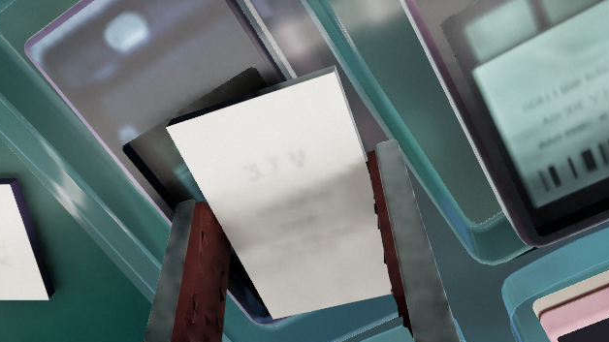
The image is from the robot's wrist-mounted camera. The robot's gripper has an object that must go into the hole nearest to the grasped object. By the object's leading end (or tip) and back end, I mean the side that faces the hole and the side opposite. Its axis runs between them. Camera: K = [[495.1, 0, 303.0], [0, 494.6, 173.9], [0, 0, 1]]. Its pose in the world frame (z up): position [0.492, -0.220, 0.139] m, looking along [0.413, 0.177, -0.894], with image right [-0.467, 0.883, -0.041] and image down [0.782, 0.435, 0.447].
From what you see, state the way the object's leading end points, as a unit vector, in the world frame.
[-0.09, -0.02, -1.00]

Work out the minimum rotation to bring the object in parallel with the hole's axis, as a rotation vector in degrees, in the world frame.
[1, -5, 0]

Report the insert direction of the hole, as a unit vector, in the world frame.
[0.00, 0.00, -1.00]

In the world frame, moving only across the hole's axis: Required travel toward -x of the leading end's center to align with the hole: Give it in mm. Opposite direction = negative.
-9.9

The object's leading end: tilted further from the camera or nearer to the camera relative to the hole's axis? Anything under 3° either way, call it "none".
nearer

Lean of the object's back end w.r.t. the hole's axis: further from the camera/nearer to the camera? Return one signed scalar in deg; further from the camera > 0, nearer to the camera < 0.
5.1

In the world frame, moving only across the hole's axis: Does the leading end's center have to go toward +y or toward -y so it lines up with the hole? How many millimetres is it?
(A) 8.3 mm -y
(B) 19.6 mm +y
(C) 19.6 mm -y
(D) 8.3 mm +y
A

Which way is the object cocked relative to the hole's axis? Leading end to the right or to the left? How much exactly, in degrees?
right, 0.2°

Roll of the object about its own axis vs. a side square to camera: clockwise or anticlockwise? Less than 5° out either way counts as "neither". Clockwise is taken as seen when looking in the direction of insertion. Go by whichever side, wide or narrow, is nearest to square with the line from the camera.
anticlockwise

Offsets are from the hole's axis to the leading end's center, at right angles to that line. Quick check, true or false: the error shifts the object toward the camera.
True

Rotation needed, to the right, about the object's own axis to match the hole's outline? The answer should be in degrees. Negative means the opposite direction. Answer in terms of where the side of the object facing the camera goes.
-11.5

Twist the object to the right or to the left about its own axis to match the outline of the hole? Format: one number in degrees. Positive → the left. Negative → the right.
11.5
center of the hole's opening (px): (258, 208)
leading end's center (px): (300, 205)
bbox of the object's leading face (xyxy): [170, 64, 408, 308]
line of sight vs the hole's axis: 31.4°
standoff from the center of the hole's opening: 6.4 mm
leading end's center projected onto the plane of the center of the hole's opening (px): (301, 193)
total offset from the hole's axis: 12.9 mm
